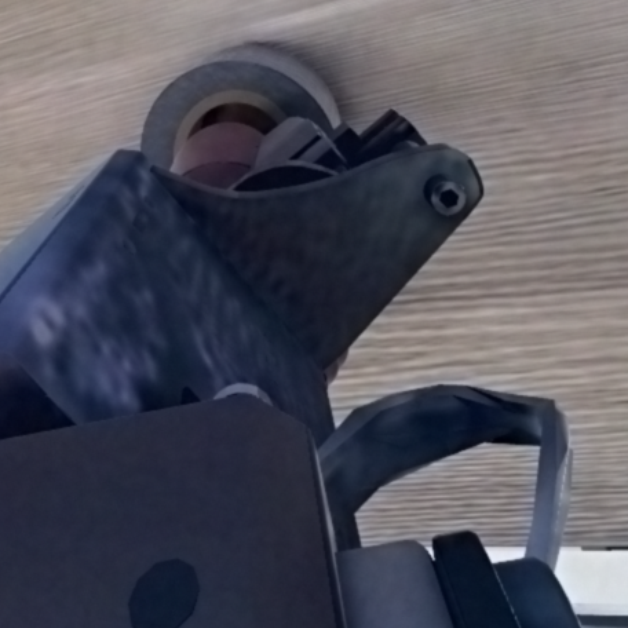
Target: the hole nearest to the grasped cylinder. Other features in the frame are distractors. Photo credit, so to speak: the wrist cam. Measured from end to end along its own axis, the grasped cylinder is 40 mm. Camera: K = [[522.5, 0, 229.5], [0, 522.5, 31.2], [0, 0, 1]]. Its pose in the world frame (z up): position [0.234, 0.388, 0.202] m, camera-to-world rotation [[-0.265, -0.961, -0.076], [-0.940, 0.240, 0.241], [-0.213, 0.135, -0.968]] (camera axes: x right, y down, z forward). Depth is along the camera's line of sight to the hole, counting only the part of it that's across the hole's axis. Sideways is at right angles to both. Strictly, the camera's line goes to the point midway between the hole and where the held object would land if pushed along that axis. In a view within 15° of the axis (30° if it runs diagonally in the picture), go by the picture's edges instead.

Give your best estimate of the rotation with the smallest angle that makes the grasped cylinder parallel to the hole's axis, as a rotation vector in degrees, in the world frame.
[-12, -1, 0]
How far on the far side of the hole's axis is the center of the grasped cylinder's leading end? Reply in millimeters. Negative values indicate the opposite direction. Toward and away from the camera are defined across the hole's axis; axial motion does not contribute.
1.9
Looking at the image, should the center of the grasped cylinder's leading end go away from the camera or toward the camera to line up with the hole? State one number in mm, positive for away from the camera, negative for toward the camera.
-1.9
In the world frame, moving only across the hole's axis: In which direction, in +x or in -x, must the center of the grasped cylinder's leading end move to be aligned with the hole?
+x
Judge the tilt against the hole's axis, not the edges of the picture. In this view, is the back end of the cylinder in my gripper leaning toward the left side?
No
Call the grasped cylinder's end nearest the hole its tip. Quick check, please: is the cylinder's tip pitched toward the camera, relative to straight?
No
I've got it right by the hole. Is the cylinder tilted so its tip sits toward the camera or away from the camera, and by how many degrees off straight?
Tip away from the camera, 8.8°
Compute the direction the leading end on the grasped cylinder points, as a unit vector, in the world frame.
[-0.02, 0.20, -0.98]
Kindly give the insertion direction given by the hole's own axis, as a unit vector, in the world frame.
[0.00, 0.00, -1.00]
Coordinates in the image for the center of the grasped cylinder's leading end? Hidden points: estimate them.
(226, 185)
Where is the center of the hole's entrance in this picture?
(236, 161)
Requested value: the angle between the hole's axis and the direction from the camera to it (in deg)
24.7°
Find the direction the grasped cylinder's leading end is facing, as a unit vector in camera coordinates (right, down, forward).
[0.02, -0.06, 1.00]
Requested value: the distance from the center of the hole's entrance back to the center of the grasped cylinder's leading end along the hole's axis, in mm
15.0 mm
